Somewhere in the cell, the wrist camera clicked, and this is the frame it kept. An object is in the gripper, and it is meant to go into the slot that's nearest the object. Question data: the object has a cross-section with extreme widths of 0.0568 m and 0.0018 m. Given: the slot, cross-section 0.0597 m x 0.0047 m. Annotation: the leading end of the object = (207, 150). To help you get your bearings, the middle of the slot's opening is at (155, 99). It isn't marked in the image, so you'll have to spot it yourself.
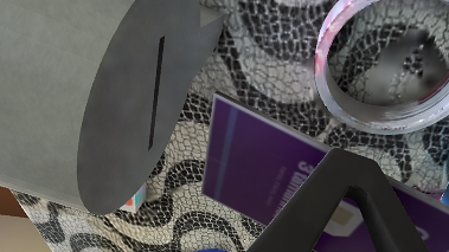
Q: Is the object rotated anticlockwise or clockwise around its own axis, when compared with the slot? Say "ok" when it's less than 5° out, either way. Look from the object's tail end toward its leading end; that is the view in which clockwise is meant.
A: anticlockwise

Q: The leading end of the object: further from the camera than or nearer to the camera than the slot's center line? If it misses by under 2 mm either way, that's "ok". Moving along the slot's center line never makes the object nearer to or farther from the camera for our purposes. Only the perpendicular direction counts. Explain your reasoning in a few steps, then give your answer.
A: Leading end at (207, 150), slot at (155, 99)
Gap along the axis ≈ 32.4 mm
Pushed straight in, it lands at (117, 118)
Its miss has a component of 28.4 px nearer to the camera
Scale that way ≈ 0.92 px/mm
Offset = 28.4 / 0.92 = 30.9 mm
So: nearer

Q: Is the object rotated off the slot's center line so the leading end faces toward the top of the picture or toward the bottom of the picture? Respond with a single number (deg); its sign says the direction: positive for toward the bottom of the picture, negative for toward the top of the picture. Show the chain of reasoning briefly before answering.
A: Leading end at (207, 150)
50 mm back along its center line: (330, 212)
If it were straight, that would be at (333, 195)
The difference has a component of 16.1 px toward the bottom of the picture
At about 2.69 px/mm, that's 16.1 / 2.69 = 6.0 mm
Its tail end leans asin(6.0 / 50) = 7° that way, so its leading end points toward the top of the picture
So: -7

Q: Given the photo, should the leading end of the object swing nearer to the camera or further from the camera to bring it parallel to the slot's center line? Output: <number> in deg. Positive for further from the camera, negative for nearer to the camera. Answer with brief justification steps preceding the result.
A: If it were straight, the object would be seen about 83° from end-on
It's seen about 74° from end-on
Its tail end leans 83 - 74 = 9° nearer to the camera, so its leading end points further from the camera
So: -9

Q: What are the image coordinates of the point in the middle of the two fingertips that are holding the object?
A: (319, 205)

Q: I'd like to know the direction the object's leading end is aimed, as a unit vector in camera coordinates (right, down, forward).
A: [-0.89, -0.45, 0.02]

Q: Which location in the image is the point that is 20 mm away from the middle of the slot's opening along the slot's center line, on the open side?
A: (199, 115)

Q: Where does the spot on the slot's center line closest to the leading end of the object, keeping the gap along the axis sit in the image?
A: (225, 125)
